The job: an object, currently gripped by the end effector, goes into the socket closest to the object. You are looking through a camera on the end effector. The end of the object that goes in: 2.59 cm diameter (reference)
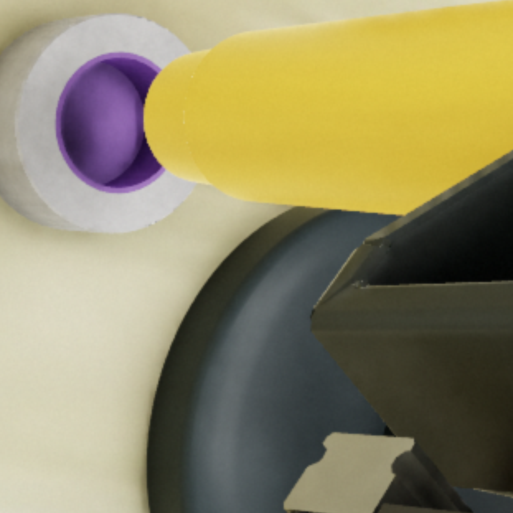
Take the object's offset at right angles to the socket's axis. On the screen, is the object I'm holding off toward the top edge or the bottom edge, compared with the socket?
top
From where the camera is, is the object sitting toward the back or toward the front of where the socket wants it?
front
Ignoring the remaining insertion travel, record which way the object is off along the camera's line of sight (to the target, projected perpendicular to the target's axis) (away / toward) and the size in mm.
Toward, 3 mm
